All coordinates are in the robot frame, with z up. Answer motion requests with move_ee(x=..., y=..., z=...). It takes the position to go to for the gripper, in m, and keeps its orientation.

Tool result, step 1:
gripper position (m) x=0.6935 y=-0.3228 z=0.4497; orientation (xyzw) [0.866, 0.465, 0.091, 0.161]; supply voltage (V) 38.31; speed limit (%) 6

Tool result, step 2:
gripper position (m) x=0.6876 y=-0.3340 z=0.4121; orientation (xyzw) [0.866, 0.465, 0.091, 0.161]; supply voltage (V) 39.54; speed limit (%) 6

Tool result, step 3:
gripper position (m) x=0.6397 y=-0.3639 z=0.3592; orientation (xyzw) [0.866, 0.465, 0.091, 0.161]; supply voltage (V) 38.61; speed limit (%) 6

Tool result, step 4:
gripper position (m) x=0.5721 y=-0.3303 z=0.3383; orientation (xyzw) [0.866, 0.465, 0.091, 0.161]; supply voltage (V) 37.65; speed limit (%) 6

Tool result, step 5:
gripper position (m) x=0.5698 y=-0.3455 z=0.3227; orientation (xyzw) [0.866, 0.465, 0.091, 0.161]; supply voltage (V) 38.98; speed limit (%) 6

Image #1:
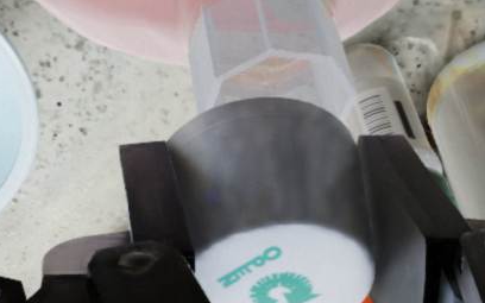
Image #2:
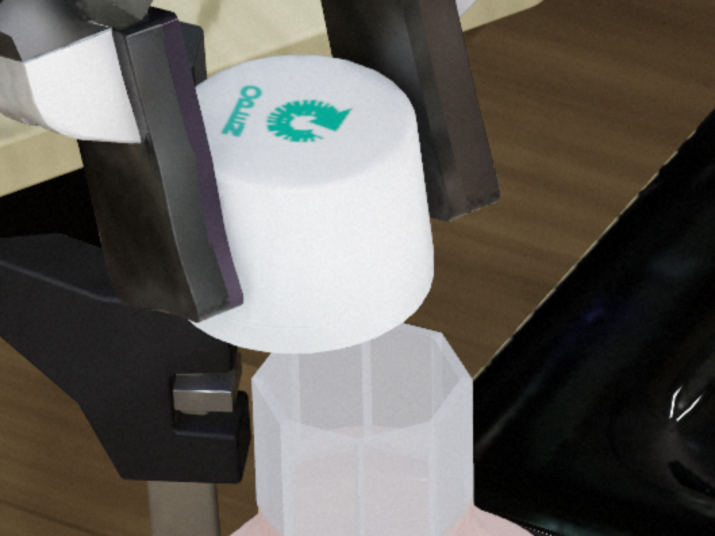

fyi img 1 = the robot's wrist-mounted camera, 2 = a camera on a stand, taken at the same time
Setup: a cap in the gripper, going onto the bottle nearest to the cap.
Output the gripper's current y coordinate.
-0.3455
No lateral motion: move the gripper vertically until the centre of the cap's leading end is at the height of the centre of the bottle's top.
move_ee(x=0.5698, y=-0.3455, z=0.3055)
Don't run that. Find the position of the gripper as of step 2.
x=0.6876 y=-0.3340 z=0.4121
